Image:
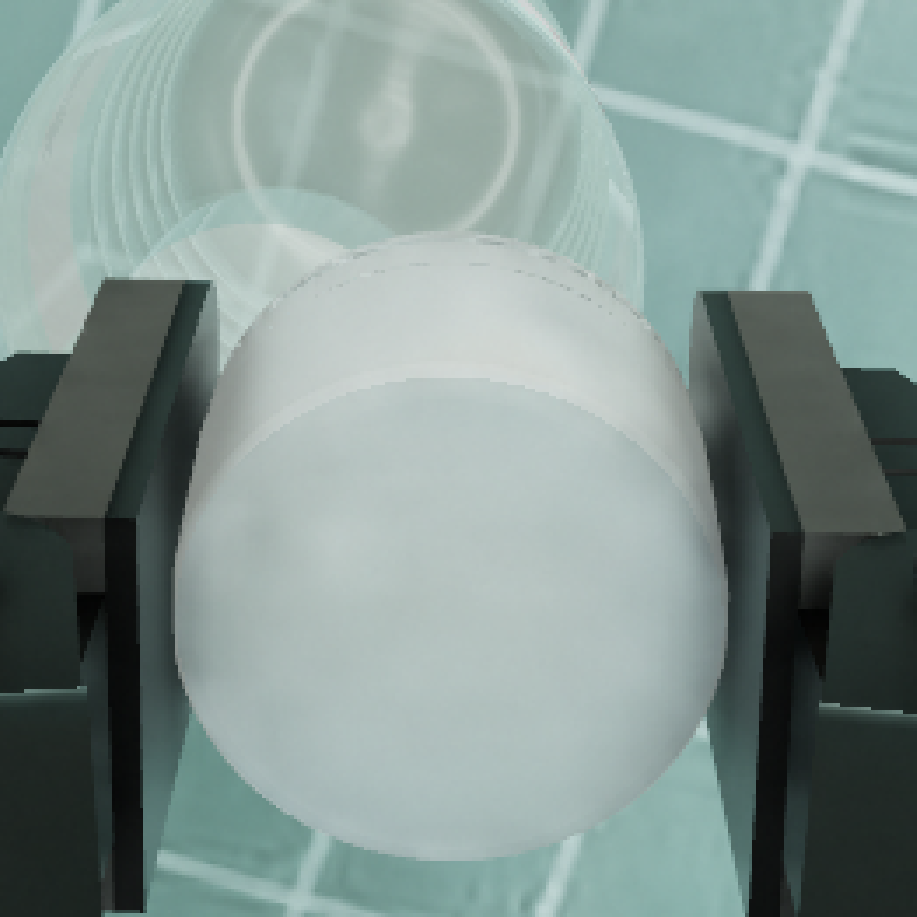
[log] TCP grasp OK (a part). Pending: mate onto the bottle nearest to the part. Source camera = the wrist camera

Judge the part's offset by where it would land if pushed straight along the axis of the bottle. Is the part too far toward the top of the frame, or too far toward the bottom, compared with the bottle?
Too far toward the top
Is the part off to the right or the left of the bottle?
It's off to the right.
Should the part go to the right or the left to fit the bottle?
It should go to the left.
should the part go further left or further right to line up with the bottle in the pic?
further left
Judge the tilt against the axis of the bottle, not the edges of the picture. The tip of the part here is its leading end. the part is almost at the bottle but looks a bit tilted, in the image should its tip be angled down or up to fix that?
its tip should be angled down.
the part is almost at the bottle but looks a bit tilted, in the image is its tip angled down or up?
its tip is angled up.
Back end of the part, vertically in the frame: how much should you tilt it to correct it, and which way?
13°, up
